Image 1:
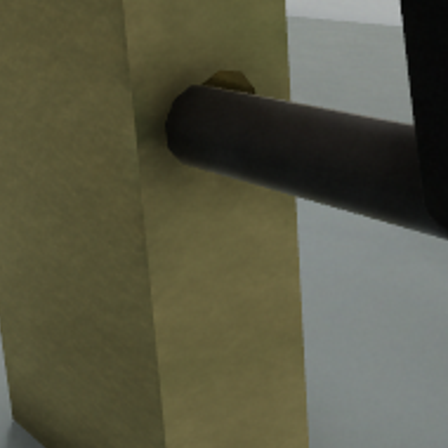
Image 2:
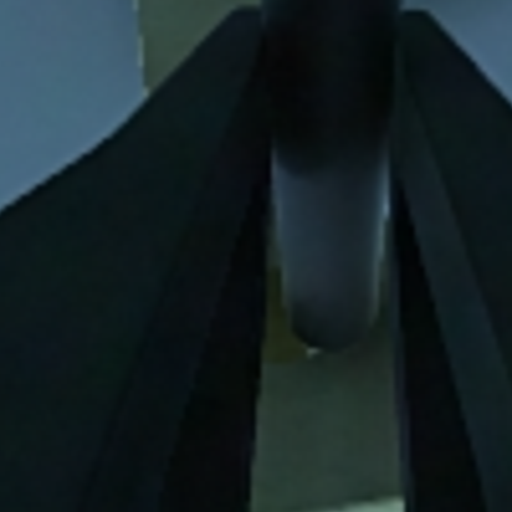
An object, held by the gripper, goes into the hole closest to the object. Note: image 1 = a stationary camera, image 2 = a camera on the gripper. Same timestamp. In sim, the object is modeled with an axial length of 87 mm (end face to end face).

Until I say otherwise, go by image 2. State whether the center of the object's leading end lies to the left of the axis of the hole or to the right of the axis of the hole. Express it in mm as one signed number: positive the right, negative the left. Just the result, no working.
6
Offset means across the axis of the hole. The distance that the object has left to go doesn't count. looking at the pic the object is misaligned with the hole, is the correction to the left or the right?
to the left
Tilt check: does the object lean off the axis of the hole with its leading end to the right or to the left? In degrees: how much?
1° right
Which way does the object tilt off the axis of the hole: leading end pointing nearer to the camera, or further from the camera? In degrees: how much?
4° further
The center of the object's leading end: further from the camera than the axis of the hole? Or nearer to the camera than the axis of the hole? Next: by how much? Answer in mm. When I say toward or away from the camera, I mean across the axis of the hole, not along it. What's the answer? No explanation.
0 mm
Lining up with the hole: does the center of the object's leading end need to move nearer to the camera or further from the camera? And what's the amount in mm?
0 mm
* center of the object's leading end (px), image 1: (196, 125)
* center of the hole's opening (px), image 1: (222, 115)
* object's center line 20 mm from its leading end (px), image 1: (313, 152)
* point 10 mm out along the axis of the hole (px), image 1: (276, 132)
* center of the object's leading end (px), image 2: (330, 309)
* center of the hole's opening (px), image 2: (279, 315)
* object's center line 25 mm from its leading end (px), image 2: (329, 215)
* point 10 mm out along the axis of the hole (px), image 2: (277, 277)
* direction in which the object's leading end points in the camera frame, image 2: [-0.02, 0.45, 0.89]
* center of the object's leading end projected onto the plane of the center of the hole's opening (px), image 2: (330, 314)
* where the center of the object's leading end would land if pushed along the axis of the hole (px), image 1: (189, 122)
